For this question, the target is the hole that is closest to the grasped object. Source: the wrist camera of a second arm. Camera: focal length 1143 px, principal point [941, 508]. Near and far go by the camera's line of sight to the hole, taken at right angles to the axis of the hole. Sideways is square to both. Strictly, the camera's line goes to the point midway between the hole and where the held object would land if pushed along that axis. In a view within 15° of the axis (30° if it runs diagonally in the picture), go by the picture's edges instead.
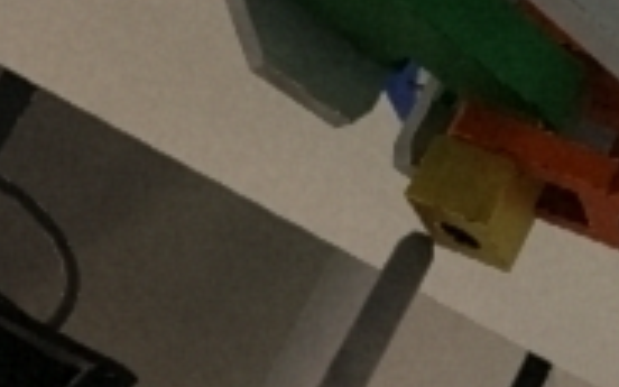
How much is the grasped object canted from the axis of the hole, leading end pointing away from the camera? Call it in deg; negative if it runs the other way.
16
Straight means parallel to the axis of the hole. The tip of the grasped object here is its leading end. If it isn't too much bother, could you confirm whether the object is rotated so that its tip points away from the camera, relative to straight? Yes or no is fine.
Yes
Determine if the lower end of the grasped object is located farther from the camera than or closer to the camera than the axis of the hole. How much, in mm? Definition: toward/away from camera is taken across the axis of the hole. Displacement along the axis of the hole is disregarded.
Can't tell exactly from this view: probably between 4 mm farther and 15 mm farther. A closer look or another angle would help.
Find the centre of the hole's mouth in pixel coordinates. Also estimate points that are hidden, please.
[458, 235]
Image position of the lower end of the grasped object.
[422, 237]
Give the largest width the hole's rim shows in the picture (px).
45
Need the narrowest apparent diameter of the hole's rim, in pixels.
12
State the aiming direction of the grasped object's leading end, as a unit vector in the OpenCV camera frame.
[0.18, -0.85, 0.49]
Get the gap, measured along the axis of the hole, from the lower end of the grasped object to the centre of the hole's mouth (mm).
2
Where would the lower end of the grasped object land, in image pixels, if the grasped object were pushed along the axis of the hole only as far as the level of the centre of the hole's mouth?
[427, 229]
